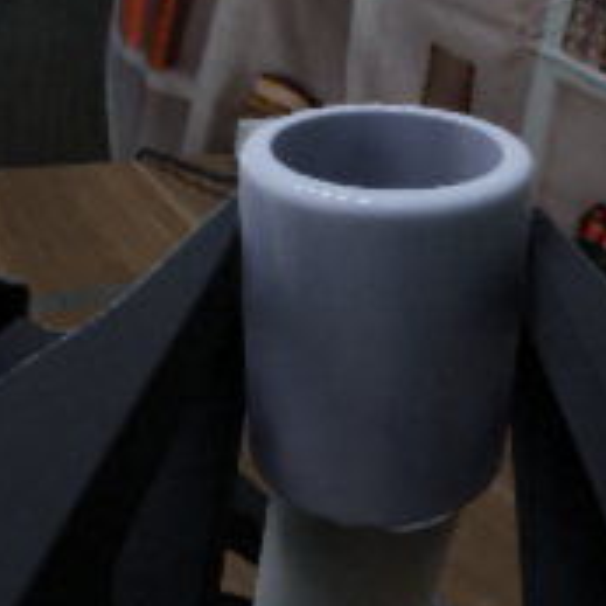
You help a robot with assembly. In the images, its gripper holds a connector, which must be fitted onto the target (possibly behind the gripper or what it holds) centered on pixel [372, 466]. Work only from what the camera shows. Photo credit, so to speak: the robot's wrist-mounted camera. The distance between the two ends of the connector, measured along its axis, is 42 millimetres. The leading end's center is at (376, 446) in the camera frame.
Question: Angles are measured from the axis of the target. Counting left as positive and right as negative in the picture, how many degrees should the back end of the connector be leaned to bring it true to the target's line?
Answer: -8°

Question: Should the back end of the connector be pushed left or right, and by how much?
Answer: Right, 8°

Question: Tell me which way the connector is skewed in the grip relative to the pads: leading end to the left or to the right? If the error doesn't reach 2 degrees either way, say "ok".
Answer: ok
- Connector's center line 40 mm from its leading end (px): (387, 163)
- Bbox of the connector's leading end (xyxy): [249, 376, 503, 531]
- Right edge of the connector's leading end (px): (503, 456)
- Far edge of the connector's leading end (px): (391, 377)
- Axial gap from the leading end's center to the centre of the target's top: 4.0 mm
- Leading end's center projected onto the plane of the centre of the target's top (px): (371, 468)
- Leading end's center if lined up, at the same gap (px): (377, 443)
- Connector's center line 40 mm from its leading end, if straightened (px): (435, 167)
